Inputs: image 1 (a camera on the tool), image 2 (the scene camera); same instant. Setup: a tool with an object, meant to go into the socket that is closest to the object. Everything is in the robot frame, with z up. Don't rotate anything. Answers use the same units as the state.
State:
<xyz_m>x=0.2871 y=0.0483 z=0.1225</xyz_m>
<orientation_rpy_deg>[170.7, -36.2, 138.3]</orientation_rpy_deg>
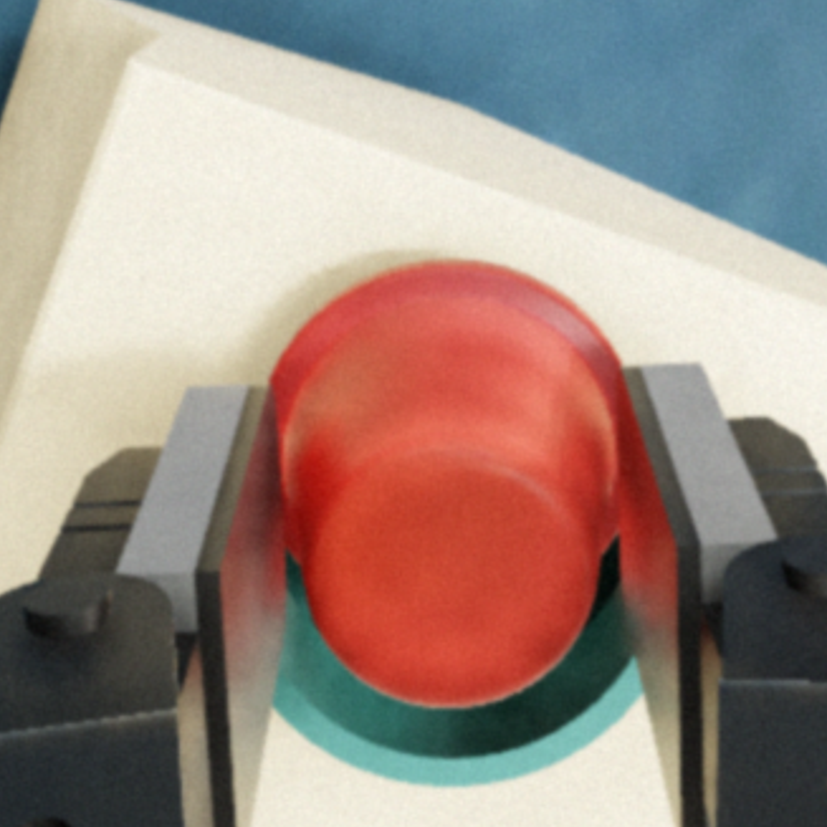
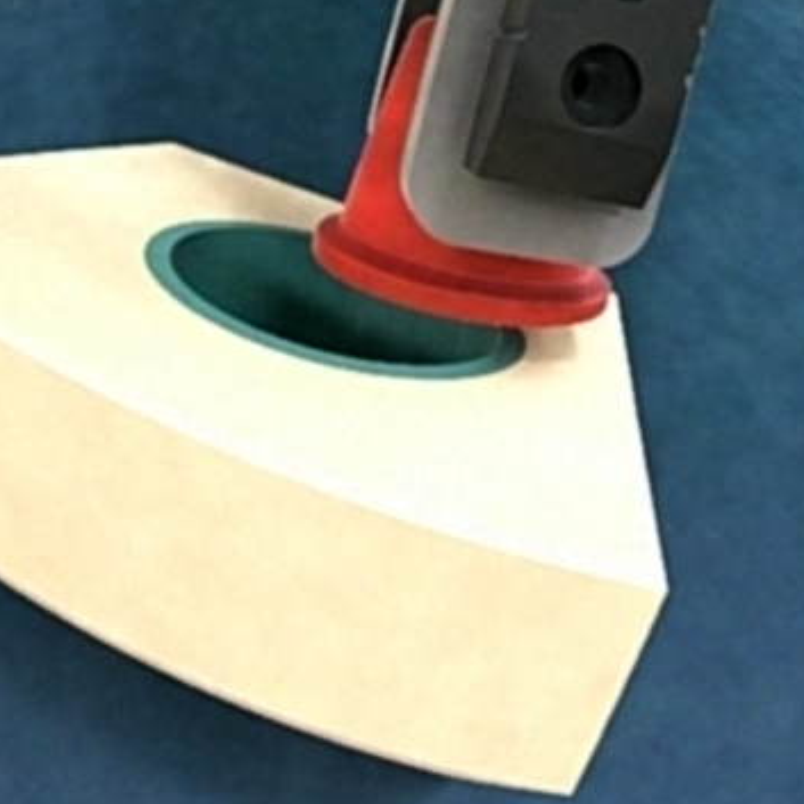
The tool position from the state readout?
x=0.2871 y=0.0483 z=0.1225
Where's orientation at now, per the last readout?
[170.7, -36.2, 138.3]
